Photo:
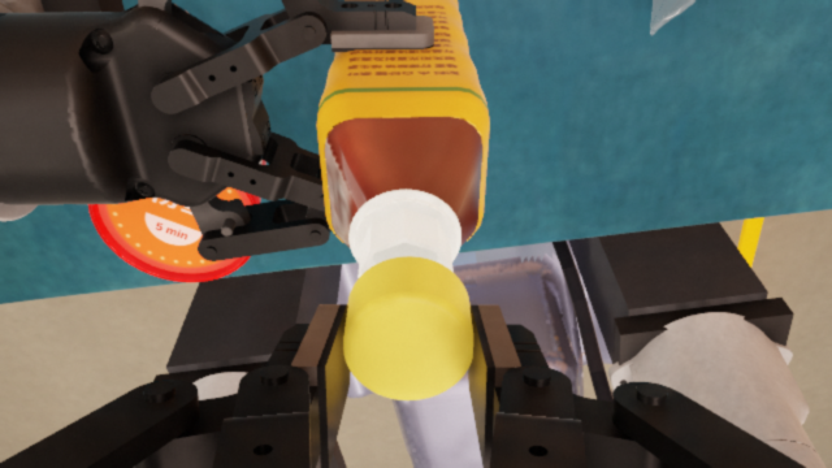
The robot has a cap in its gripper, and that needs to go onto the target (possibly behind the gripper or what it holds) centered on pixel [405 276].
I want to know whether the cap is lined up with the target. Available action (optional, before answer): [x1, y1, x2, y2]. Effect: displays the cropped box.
[340, 230, 560, 450]
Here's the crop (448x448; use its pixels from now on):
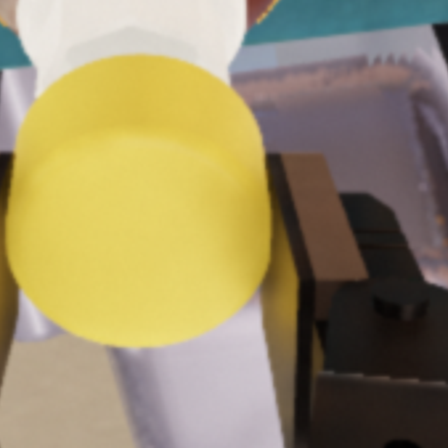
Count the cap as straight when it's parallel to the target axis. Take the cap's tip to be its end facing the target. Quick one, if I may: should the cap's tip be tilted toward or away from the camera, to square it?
Toward
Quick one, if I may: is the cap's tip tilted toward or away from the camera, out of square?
Away
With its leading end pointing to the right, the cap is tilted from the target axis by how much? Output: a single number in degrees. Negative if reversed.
0
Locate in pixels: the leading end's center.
(139,162)
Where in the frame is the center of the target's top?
(133,94)
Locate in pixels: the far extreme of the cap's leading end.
(139,263)
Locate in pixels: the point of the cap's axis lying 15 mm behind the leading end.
(139,235)
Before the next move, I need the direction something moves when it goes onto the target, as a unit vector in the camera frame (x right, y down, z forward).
[-0.02, -0.58, 0.81]
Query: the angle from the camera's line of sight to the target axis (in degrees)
39°
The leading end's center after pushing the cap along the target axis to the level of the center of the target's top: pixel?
(138,94)
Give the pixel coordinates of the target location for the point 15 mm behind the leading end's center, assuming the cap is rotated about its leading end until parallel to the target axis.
(140,251)
